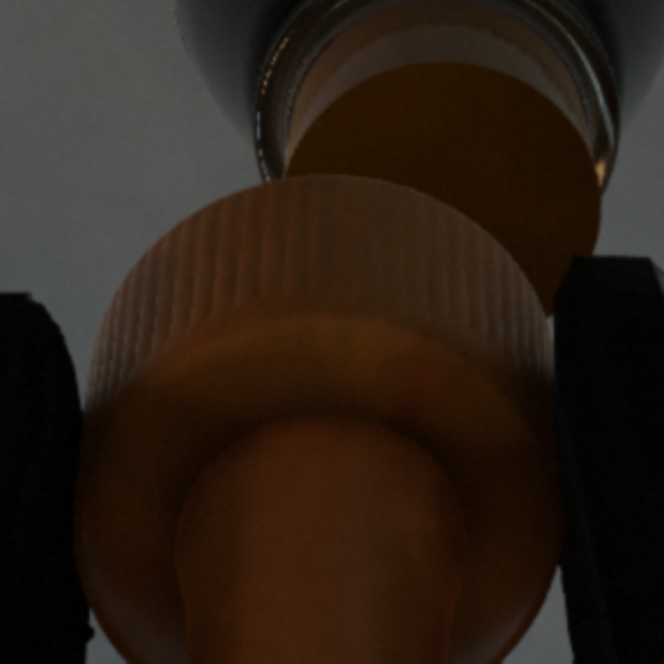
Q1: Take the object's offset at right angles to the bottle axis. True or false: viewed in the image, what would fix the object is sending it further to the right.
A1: True
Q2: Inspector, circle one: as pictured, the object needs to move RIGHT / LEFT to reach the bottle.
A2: Right
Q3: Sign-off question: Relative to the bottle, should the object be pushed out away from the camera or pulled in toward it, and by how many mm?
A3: In toward the camera, 3 mm
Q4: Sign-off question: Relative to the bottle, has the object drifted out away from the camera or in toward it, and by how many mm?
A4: Out away from the camera, 3 mm
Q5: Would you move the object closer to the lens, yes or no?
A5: Yes
